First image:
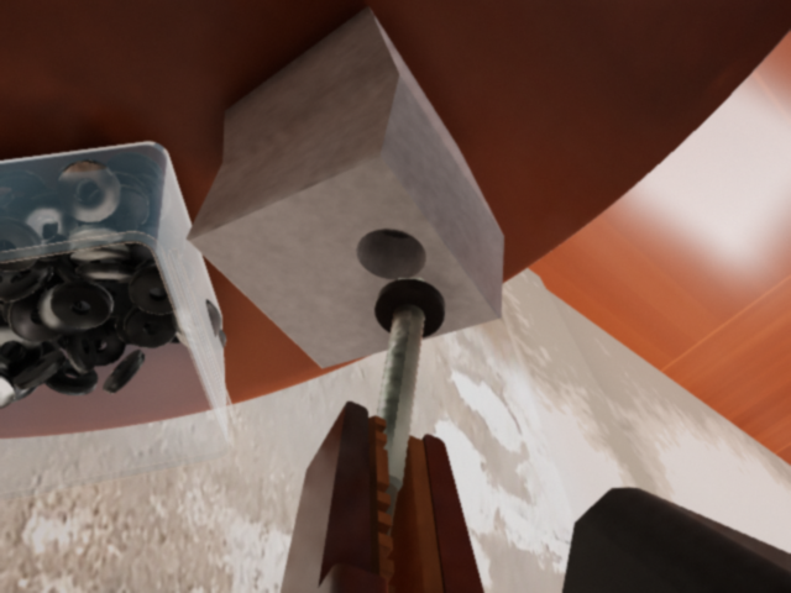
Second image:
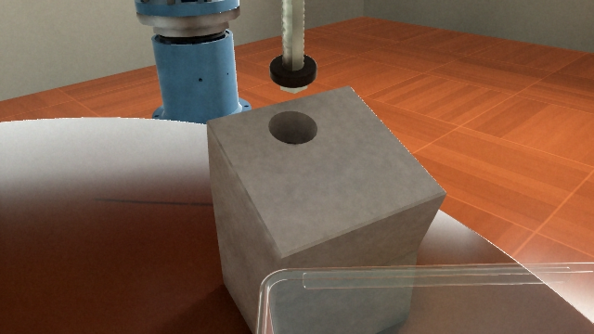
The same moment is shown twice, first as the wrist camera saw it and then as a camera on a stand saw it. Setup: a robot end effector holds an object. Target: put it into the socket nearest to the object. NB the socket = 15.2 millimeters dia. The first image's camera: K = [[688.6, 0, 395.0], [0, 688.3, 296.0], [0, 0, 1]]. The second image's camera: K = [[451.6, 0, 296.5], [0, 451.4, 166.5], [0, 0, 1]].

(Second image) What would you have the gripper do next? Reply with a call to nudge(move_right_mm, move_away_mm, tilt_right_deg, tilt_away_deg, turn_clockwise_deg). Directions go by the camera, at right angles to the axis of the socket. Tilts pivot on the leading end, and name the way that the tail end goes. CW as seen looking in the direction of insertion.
nudge(1.4, -6.0, 6, -1, 0)
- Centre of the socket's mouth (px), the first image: [391, 255]
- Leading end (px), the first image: [412, 292]
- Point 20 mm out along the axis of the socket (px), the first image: [377, 325]
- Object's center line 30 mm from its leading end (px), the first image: [395, 408]
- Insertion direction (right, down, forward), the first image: [0.13, -0.74, 0.66]
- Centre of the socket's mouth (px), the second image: [293, 127]
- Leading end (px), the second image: [293, 84]
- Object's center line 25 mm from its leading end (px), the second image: [292, 5]
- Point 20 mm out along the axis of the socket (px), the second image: [299, 73]
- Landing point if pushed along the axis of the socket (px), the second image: [290, 114]
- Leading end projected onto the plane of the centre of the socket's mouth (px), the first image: [418, 252]
